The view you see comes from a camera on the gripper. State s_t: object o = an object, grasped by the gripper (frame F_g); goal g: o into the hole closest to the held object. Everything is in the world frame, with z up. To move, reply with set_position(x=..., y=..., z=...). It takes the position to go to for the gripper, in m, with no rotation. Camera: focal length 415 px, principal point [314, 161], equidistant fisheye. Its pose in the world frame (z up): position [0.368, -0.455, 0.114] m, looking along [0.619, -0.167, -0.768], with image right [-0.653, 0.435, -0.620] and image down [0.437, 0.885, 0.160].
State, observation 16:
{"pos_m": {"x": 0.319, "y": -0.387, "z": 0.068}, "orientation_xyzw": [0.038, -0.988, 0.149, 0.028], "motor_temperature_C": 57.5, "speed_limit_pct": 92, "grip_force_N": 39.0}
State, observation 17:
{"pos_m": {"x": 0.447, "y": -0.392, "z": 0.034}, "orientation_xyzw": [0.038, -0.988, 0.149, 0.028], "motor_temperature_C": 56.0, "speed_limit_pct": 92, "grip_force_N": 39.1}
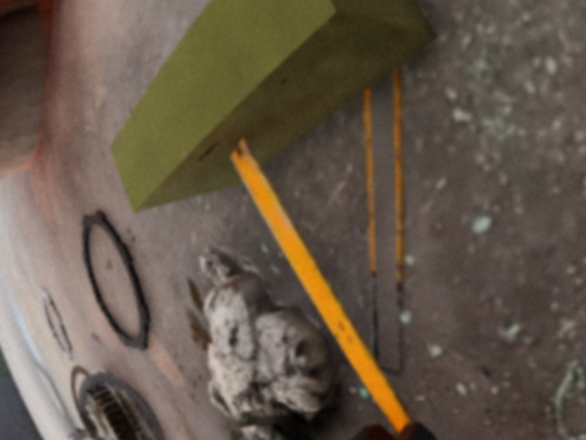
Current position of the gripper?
{"x": 0.447, "y": -0.392, "z": 0.034}
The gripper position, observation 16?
{"x": 0.319, "y": -0.387, "z": 0.068}
